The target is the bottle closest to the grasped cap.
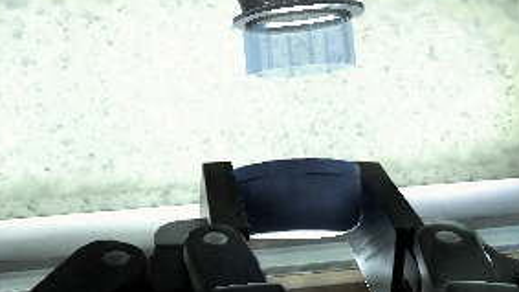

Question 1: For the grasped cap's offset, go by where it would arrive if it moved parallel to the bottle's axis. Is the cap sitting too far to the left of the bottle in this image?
Yes

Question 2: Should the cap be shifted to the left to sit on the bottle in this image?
No

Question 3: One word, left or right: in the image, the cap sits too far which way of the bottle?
left

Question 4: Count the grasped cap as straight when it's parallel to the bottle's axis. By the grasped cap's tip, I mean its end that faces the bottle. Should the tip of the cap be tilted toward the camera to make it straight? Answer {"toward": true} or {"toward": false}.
{"toward": true}

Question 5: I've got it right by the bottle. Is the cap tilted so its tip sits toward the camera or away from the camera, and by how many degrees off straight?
Tip away from the camera, 12°
